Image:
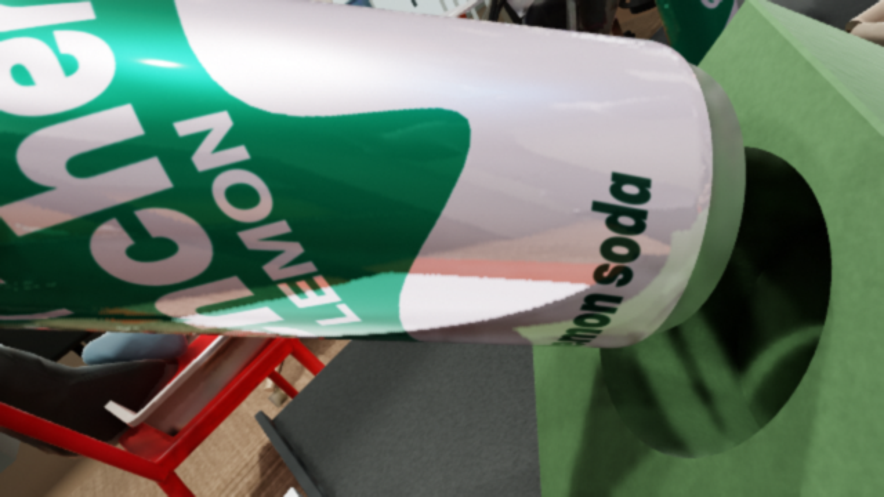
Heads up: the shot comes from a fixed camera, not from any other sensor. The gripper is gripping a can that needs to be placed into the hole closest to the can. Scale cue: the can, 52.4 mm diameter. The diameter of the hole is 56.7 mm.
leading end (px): [652, 202]
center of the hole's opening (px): [681, 295]
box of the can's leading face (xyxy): [594, 64, 751, 332]
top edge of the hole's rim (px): [735, 146]
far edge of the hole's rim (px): [611, 264]
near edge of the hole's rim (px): [815, 352]
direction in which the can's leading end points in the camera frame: [0.99, 0.06, 0.12]
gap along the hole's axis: 11 mm
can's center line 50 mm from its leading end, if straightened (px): [383, 119]
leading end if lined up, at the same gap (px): [628, 280]
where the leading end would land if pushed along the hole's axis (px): [705, 218]
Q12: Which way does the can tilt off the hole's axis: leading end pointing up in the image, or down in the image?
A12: up
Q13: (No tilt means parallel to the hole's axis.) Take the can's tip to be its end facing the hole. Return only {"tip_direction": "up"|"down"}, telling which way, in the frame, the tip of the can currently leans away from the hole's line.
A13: {"tip_direction": "up"}
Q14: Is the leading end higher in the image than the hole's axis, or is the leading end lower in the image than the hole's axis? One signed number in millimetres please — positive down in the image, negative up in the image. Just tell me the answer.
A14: -15
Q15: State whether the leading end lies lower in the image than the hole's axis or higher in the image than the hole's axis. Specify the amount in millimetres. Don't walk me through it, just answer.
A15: higher, 15 mm
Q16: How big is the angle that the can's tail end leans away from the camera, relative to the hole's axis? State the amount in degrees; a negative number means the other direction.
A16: 0
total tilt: 12 degrees
